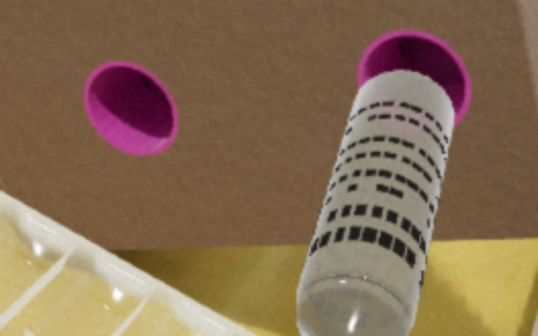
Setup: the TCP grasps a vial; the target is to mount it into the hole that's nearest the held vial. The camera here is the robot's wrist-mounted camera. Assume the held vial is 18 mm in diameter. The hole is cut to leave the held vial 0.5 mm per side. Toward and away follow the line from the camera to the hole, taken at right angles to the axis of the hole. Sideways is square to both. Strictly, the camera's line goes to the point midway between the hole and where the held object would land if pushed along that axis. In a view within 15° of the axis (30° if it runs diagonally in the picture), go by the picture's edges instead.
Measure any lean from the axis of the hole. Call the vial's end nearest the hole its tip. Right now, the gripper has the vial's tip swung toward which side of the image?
Left
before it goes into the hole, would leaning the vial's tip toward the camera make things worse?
yes
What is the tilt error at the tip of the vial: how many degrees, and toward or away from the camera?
3° toward the camera
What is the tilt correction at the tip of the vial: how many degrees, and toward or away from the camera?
3° away from the camera
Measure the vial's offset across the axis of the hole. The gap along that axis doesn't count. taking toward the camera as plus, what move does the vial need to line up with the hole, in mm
+2.1 mm
